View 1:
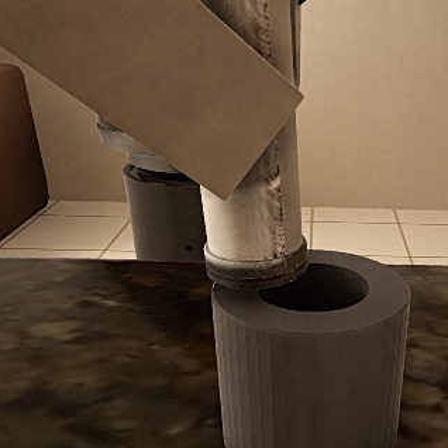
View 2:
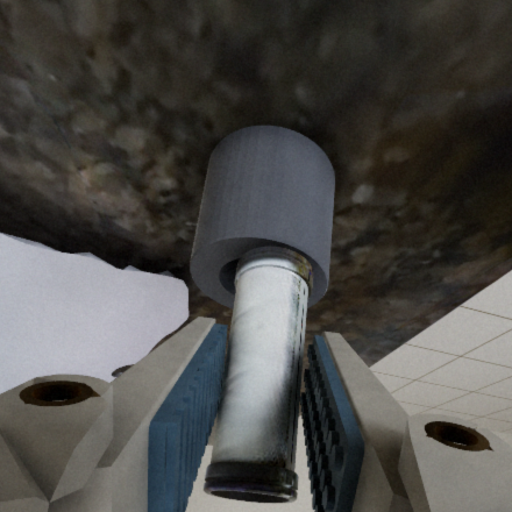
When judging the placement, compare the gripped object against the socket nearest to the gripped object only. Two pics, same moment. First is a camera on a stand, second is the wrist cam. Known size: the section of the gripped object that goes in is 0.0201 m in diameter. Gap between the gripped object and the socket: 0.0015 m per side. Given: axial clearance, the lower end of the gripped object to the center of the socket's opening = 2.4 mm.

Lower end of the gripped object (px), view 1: (258, 269)
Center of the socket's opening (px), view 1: (312, 285)
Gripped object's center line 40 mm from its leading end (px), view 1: (237, 49)
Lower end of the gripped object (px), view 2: (275, 270)
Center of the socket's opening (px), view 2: (259, 282)
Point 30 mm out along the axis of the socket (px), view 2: (246, 379)
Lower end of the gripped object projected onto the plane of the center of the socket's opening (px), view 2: (276, 263)
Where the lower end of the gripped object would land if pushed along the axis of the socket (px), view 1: (259, 280)
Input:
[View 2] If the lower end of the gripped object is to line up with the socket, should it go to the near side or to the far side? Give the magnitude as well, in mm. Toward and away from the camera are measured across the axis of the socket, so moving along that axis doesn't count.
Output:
Far side, 10.3 mm
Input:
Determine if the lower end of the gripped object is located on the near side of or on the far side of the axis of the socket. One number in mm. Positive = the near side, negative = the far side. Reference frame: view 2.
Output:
10.3
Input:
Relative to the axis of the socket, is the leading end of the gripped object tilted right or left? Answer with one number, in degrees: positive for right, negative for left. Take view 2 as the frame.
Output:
0
